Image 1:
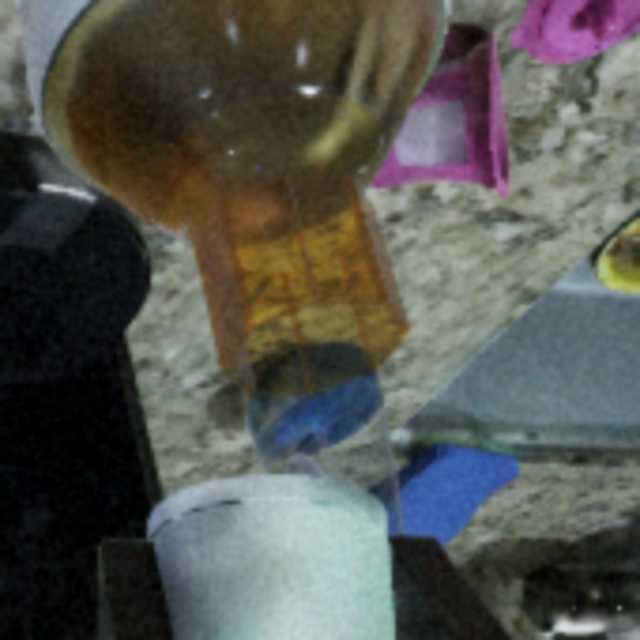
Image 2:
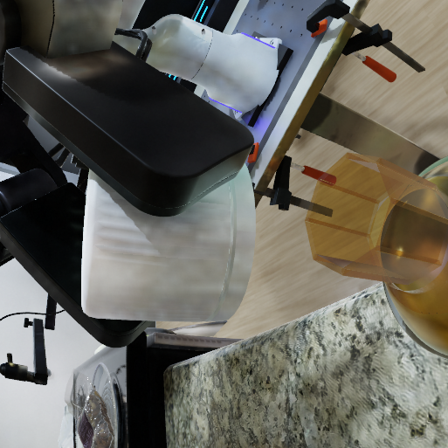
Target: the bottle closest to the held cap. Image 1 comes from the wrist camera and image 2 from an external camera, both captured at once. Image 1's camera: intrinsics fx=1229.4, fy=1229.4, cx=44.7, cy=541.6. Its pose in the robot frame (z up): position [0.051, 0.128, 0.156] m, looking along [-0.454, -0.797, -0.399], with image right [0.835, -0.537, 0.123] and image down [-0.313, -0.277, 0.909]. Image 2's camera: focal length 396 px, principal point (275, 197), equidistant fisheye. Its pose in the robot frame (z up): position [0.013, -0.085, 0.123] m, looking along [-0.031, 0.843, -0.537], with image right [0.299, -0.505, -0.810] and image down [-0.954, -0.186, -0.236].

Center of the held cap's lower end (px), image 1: (265, 521)
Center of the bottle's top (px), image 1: (314, 350)
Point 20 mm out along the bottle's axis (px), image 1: (345, 475)
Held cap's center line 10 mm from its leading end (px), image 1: (266, 591)
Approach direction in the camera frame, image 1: [-0.12, -0.91, 0.40]
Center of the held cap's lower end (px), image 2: (220, 235)
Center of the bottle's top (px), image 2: (345, 211)
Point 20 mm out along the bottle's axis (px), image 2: (267, 187)
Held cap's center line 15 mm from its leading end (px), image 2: (139, 230)
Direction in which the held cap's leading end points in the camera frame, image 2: [0.88, 0.10, 0.46]
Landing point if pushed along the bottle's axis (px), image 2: (318, 256)
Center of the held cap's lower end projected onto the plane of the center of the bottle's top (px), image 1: (232, 369)
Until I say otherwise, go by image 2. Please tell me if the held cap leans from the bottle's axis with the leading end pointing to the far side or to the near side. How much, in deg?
5° to the near side
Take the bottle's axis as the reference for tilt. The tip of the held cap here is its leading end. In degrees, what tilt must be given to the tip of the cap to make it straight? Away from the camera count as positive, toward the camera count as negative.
+5°
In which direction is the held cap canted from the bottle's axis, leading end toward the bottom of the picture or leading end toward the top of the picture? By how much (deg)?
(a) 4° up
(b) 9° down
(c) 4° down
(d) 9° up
d
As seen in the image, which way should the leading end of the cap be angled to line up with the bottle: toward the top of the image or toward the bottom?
bottom
